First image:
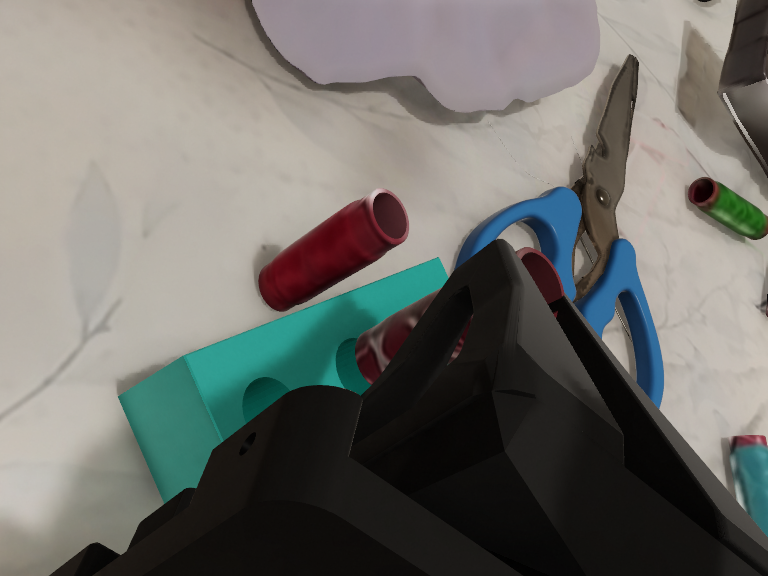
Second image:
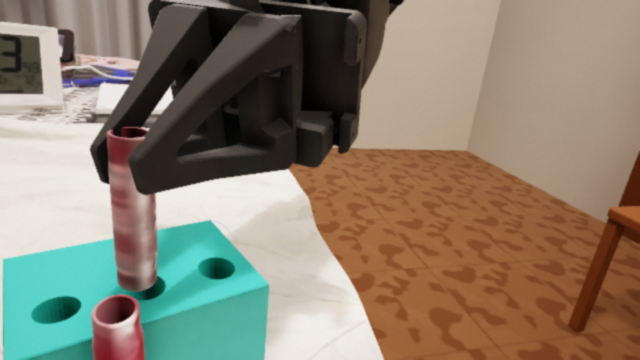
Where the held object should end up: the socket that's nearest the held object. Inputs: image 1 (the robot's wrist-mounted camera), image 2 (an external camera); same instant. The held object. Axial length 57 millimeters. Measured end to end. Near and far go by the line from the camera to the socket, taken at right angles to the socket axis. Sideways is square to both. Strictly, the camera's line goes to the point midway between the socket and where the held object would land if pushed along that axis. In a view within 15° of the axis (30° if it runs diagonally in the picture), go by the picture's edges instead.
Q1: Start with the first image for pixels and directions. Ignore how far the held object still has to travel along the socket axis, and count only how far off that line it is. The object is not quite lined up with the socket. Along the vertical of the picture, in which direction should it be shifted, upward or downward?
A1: Downward
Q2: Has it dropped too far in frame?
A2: No
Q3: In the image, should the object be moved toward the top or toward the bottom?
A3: Bottom
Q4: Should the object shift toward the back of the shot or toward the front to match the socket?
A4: Toward the front
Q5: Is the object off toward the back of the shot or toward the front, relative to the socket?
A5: Toward the back
